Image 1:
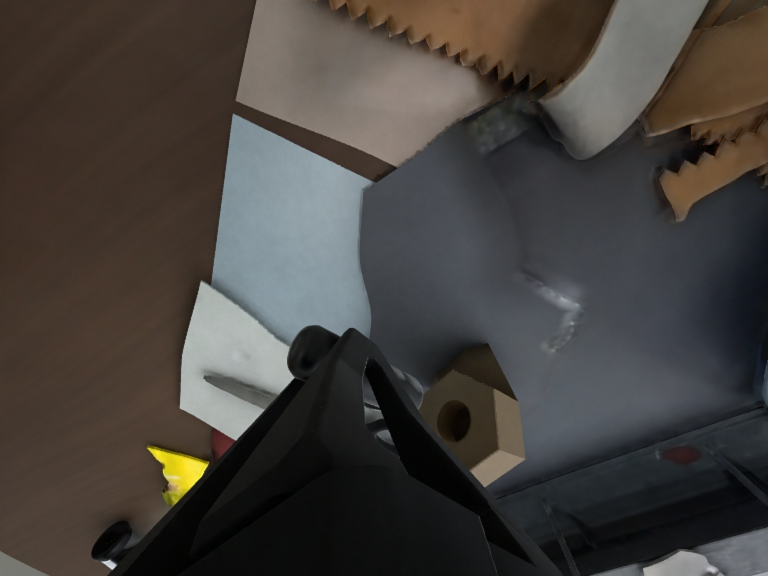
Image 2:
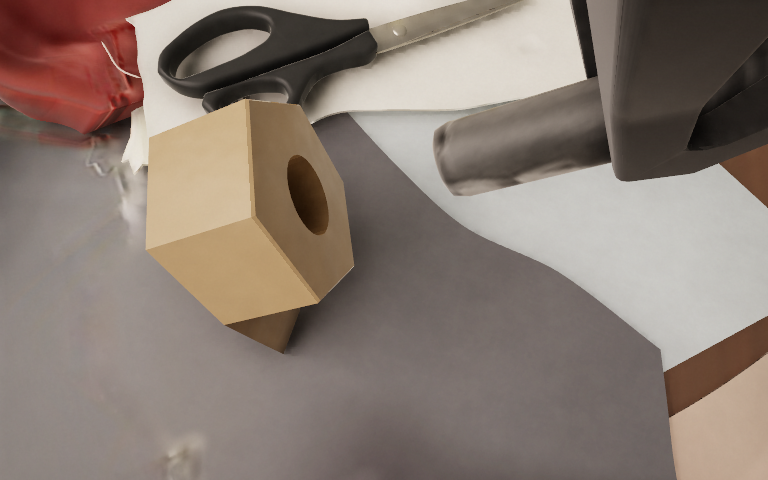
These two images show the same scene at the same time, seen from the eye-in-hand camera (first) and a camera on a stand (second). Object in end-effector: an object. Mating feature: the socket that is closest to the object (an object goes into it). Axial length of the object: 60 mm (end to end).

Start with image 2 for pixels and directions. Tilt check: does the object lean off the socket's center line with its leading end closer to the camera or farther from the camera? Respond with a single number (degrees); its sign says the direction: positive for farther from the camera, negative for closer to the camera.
3

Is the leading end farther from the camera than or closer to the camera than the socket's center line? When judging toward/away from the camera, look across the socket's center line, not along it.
farther

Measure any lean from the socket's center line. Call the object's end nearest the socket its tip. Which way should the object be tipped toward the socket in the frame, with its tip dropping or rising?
dropping

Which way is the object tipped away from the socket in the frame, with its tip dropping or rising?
rising

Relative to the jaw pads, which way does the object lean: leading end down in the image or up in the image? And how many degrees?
0 degrees

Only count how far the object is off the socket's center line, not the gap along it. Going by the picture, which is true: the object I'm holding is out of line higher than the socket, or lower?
lower

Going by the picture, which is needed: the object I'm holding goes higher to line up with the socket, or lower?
higher
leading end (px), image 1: [411, 398]
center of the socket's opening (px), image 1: [453, 420]
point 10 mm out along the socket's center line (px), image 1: [440, 415]
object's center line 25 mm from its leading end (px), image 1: [372, 381]
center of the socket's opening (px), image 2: [309, 195]
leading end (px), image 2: [438, 163]
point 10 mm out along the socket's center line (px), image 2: [348, 182]
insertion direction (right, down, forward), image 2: [-0.93, 0.25, 0.29]
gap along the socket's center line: 30.3 mm
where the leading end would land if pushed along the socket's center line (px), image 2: [315, 201]
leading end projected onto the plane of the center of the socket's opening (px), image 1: [451, 414]
